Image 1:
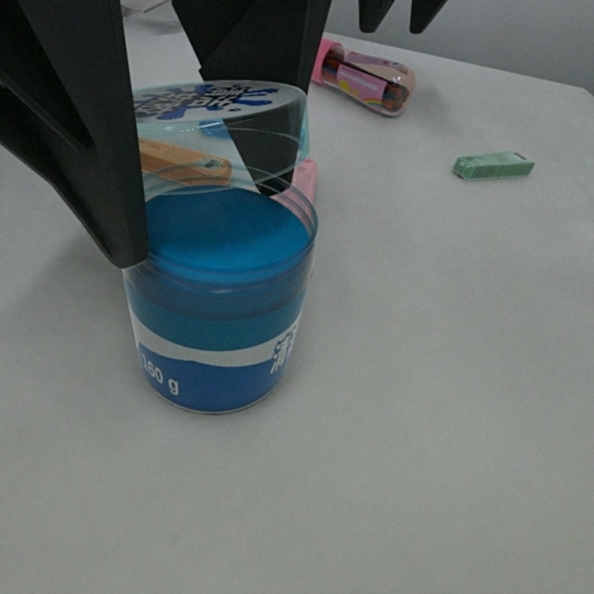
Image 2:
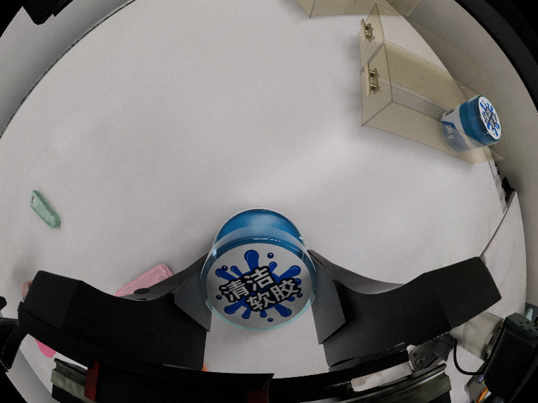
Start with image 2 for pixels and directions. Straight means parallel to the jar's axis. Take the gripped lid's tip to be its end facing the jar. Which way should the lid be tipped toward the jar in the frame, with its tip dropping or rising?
dropping
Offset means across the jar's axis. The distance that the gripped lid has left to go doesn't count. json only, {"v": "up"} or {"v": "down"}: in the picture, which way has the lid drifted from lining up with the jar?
{"v": "down"}
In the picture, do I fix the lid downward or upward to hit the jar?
Fix it upward in the picture.
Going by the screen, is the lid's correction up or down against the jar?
The correction is up on the screen.
